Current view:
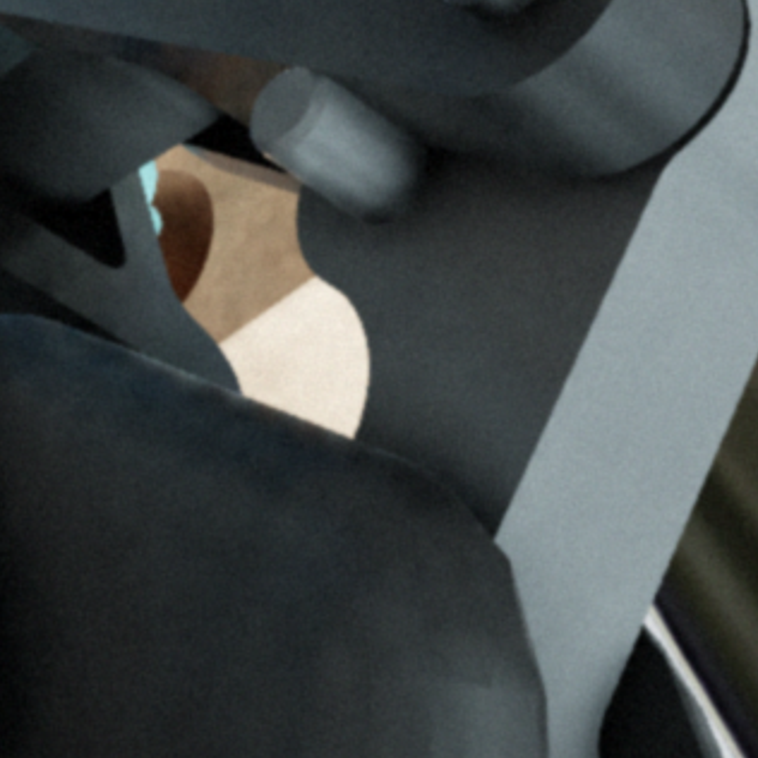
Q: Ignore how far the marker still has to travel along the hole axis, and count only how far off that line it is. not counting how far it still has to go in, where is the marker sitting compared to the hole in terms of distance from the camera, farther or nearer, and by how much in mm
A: nearer, 2 mm
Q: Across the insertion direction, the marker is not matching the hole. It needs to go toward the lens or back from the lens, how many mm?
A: Back from the lens, 2 mm.
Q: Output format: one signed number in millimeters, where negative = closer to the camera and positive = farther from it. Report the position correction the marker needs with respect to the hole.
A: 2
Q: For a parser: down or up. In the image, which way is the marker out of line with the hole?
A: up
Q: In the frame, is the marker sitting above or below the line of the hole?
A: Above
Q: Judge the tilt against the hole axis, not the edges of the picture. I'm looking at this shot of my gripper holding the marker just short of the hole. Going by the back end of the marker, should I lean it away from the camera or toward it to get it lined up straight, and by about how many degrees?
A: Toward the camera, 5°
